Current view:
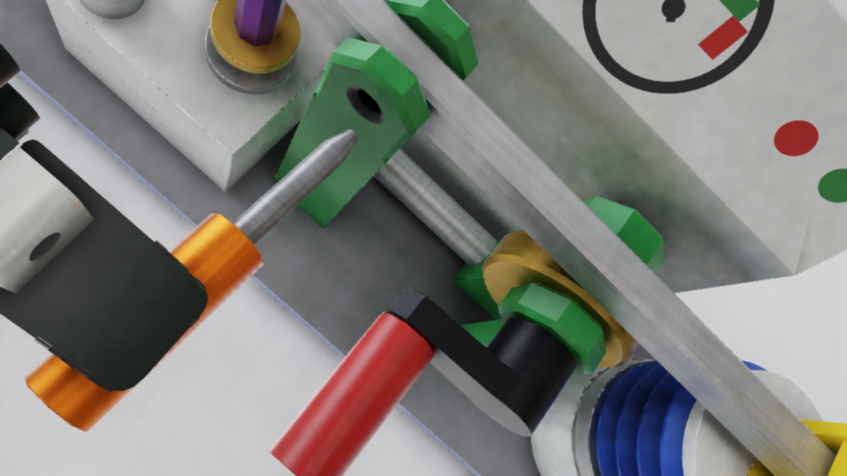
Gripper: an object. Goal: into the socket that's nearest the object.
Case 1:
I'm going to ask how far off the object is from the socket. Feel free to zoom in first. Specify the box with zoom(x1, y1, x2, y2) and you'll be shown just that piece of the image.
zoom(250, 30, 450, 230)
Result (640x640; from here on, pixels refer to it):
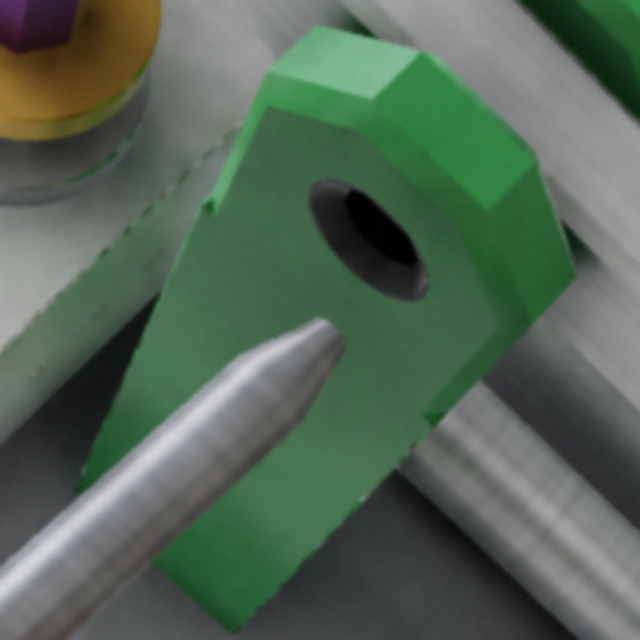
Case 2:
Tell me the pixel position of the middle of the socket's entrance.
(368, 241)
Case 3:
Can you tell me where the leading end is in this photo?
(330, 335)
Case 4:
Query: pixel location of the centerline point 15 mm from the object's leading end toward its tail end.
(173, 477)
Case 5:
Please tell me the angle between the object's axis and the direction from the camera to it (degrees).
65
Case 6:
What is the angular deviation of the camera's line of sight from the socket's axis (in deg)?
64
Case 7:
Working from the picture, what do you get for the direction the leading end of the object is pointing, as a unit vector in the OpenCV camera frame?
[0.63, -0.67, 0.39]
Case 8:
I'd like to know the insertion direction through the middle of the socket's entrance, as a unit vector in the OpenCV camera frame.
[0.61, -0.71, 0.36]
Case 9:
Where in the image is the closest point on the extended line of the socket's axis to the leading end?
(298, 311)
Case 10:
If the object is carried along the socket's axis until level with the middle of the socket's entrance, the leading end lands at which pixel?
(400, 264)
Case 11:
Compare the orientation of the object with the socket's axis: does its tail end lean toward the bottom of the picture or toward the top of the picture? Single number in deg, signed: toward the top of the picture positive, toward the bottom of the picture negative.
3
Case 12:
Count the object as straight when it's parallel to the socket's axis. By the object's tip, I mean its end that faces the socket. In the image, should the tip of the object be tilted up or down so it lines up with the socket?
up
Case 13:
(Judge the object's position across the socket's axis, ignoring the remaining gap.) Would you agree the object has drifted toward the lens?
Yes
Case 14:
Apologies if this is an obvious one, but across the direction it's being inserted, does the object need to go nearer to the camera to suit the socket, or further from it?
further
